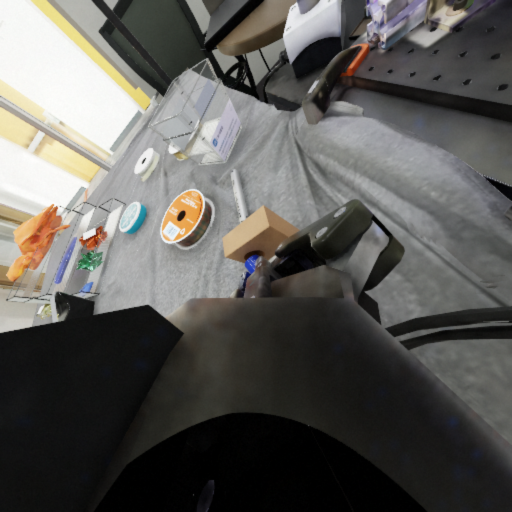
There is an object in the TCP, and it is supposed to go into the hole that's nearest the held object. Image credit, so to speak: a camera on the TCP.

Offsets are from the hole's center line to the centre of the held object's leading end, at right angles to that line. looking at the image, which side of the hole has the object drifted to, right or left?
left
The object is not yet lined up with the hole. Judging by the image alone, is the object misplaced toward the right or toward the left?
Toward the left
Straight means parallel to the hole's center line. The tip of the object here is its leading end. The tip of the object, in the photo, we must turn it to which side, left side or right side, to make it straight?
right
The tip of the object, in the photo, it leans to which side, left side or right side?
left
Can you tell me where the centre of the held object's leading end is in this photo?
[251, 261]
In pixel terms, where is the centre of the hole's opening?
[254, 256]
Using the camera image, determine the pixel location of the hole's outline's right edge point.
[265, 253]
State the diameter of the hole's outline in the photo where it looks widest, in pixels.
21 px
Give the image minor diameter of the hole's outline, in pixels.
10 px
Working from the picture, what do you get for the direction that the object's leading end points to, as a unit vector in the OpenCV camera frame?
[-0.56, -0.66, 0.50]
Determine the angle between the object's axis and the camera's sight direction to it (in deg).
61°
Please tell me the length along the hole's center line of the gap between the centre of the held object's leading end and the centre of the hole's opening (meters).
0.005 m
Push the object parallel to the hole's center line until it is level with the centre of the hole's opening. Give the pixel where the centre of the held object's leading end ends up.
[250, 256]
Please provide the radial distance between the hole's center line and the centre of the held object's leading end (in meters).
0.004 m
